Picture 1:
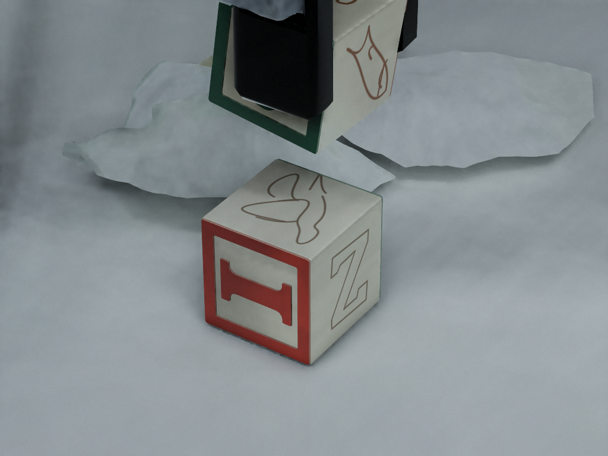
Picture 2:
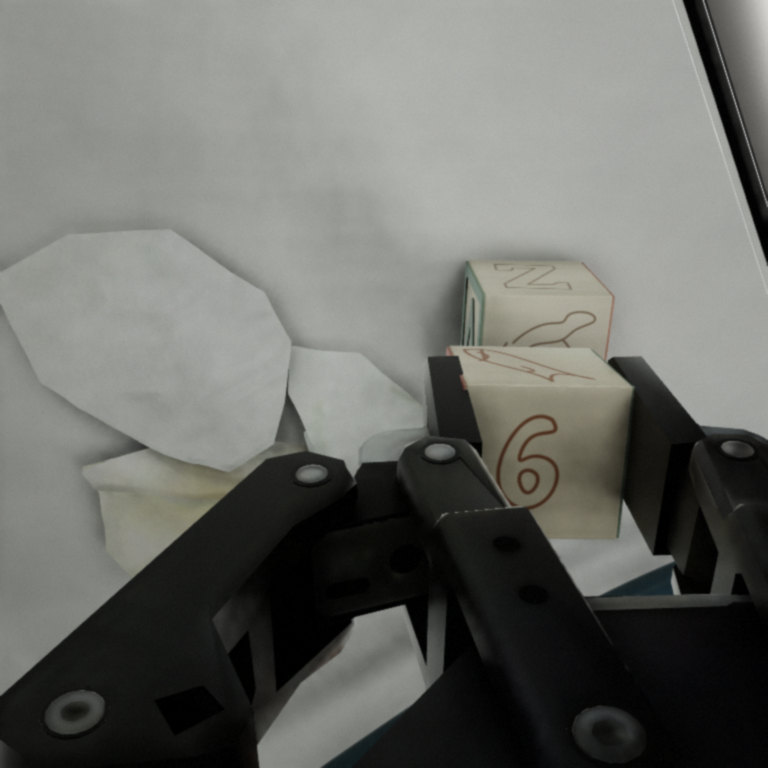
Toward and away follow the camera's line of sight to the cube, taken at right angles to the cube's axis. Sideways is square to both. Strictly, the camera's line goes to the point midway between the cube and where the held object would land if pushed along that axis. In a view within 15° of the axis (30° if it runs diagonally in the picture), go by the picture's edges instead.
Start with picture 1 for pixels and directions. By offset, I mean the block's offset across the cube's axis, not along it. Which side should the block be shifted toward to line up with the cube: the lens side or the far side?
the lens side
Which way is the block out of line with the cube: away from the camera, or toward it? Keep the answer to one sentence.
It is out of line away from the camera.
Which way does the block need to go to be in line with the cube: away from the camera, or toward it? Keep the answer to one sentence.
It needs to go toward the camera.
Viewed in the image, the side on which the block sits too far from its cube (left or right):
Right
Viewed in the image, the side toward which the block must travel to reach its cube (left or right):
Left
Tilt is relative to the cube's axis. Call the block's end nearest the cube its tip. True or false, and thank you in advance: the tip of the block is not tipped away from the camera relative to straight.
False
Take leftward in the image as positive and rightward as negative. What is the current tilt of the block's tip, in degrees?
7°
